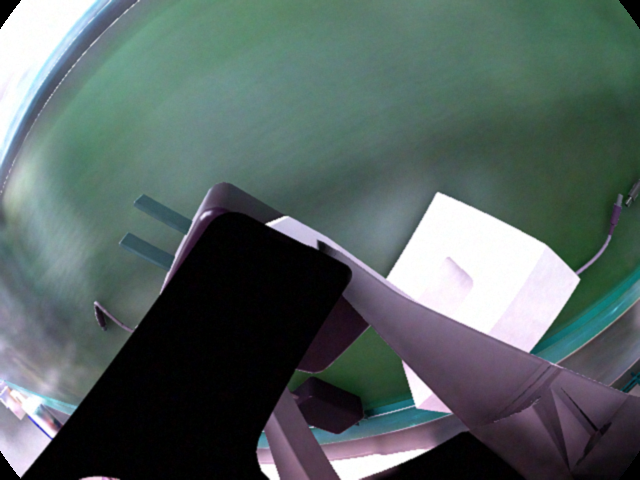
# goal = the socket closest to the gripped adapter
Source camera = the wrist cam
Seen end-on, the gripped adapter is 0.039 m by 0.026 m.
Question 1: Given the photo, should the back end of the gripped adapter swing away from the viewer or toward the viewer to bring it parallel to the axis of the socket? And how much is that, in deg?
Away, 21°
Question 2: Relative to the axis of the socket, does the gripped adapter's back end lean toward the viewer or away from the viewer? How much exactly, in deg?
Toward, 21°
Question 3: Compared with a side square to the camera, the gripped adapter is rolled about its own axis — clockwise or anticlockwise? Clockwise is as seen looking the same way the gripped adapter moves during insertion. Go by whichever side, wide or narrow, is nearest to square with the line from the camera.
Clockwise
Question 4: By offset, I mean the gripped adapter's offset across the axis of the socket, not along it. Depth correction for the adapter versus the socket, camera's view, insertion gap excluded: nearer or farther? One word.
farther
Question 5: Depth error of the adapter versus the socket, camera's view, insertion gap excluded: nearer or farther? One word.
nearer
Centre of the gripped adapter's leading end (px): (343, 318)
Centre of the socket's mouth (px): (434, 306)
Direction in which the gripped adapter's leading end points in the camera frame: [0.76, 0.44, 0.47]
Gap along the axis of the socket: 36.3 mm
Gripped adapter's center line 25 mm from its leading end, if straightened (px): (279, 292)
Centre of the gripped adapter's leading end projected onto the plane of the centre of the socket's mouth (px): (420, 346)
